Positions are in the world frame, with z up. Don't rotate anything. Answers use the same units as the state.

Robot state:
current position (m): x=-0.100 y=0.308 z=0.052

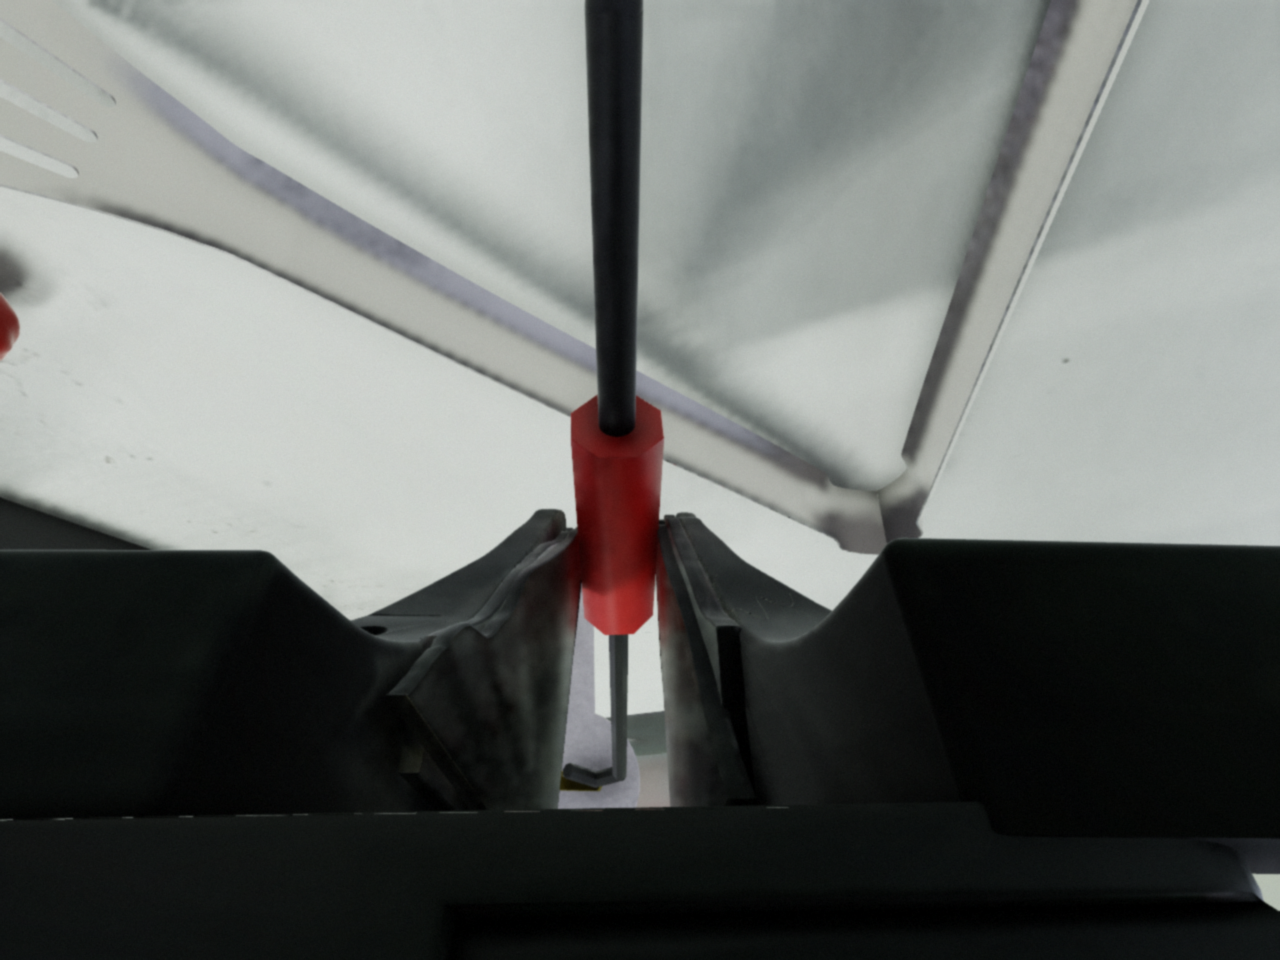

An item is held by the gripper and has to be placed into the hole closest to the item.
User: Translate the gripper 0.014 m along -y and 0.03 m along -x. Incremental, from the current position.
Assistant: x=-0.030 y=-0.014 z=0.000
